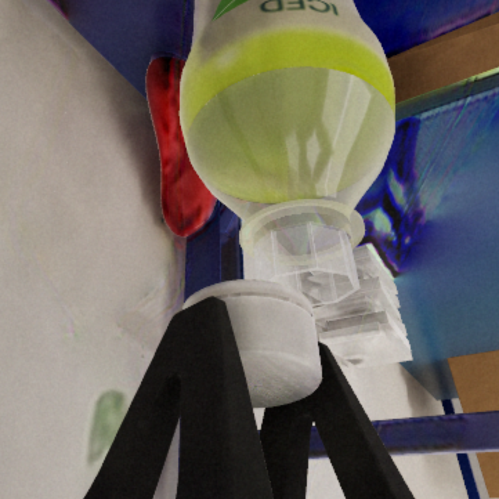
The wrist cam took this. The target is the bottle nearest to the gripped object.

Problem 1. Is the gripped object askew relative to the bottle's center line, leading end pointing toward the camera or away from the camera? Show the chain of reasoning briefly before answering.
If it were straight, the gripped object would be seen about 71° from end-on
It's seen about 62° from end-on
Its rear end leans 71 - 62 = 9° toward the camera, so its leading end points away from the camera
Final answer: away
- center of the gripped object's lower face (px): (246, 315)
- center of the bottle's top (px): (308, 289)
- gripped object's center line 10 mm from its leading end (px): (248, 357)
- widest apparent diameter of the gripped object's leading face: 131 px
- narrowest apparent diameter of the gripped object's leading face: 65 px
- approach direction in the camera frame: [-0.02, -0.80, 0.60]
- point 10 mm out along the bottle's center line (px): (314, 332)
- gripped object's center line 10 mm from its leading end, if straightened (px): (249, 360)
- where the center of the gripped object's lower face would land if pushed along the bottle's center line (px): (245, 293)
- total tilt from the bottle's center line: 9°
